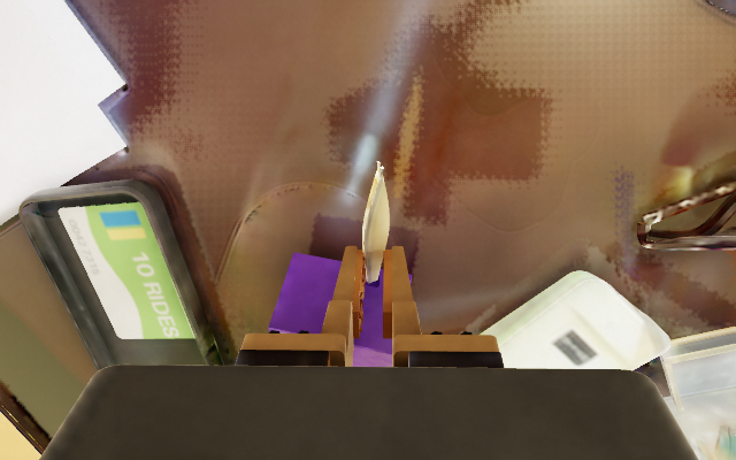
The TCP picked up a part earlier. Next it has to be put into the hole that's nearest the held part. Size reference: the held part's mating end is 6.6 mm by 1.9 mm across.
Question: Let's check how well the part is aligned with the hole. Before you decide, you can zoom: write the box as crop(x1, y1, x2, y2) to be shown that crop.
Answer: crop(310, 230, 430, 350)
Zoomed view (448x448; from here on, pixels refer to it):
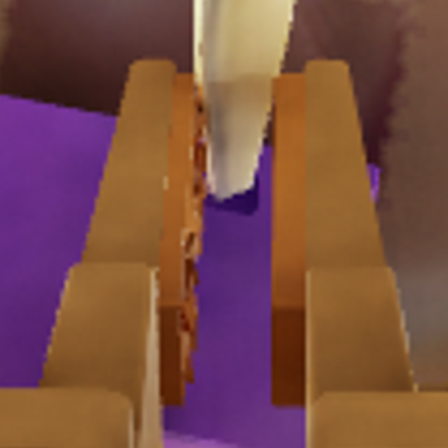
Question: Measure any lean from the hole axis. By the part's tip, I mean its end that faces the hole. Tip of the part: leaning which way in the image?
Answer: Left
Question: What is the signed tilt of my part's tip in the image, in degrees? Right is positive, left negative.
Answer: -2°
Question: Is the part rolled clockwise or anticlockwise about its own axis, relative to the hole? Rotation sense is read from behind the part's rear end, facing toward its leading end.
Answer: Anticlockwise
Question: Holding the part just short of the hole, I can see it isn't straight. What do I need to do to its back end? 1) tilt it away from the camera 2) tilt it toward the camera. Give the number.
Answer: 2
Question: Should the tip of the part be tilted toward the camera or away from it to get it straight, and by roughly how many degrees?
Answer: Away from the camera, 2°
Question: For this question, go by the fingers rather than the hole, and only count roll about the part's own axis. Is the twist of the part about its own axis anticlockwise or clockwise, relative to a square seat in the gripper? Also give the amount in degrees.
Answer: 26° anticlockwise
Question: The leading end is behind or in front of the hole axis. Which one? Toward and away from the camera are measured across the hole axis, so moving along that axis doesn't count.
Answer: In front
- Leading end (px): (231, 188)
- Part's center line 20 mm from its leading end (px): (238, 88)
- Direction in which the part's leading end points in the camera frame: [-0.03, 0.57, 0.82]
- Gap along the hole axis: 1.6 cm
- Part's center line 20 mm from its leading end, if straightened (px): (232, 93)
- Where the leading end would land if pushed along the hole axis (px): (230, 256)
